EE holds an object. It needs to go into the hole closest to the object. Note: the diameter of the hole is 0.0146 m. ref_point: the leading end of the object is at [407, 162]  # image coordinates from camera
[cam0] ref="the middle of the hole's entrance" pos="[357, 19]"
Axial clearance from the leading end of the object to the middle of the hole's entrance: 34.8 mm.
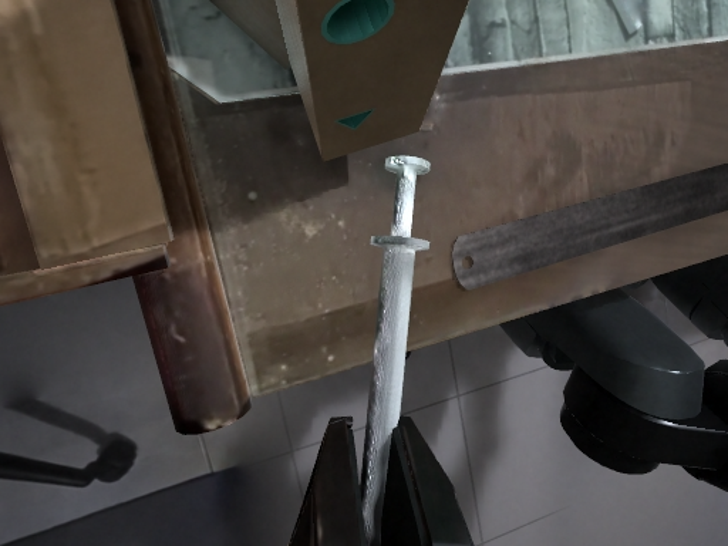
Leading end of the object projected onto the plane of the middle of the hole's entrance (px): [357, 19]
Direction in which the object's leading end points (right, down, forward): [0.10, -0.99, 0.03]
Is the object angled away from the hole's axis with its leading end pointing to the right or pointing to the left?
Right
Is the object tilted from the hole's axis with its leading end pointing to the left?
No
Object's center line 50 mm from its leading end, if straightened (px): [483, 380]
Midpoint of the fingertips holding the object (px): [373, 417]
